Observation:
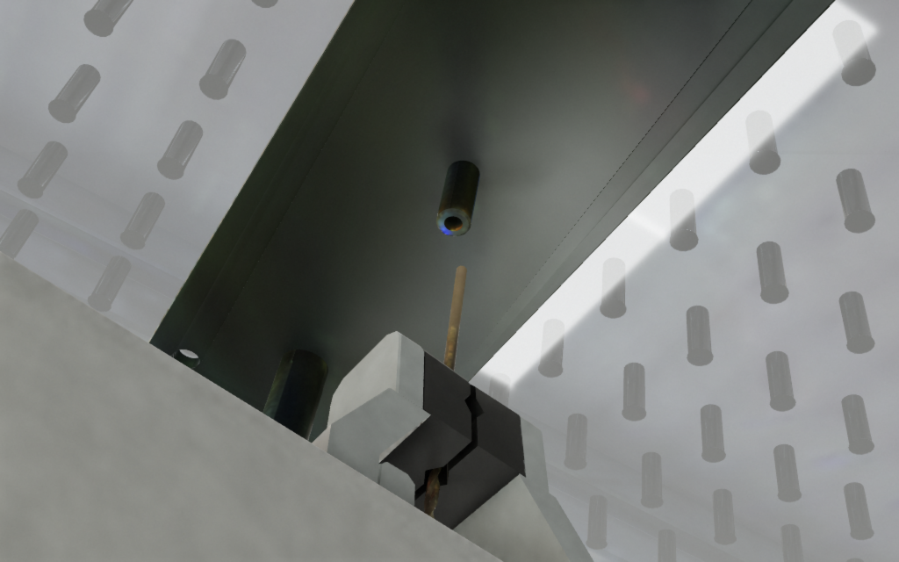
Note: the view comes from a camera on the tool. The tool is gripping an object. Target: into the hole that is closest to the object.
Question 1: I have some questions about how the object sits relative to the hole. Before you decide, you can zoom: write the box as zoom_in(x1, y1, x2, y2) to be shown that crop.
zoom_in(370, 150, 580, 360)
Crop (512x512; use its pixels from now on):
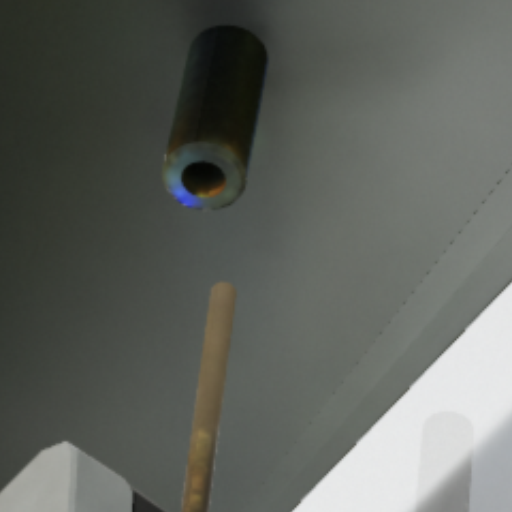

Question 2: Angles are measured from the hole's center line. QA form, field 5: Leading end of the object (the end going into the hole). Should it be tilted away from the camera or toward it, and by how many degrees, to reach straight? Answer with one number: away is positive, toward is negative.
-3°

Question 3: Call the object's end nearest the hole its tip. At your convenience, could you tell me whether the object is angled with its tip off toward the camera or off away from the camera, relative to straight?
Away

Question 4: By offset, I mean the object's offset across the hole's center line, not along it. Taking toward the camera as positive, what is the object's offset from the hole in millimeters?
-2.0 mm

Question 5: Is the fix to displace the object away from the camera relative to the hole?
No

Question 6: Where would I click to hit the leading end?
(223, 290)

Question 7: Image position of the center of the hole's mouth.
(203, 179)

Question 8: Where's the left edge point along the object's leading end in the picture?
(211, 288)

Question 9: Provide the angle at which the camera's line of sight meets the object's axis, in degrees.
38°

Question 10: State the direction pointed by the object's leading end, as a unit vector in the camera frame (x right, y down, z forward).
[0.09, -0.62, 0.78]

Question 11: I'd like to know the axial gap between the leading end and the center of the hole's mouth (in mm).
10.3 mm

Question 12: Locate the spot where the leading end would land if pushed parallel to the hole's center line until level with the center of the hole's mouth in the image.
(239, 206)

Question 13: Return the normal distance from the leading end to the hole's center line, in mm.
3.8 mm
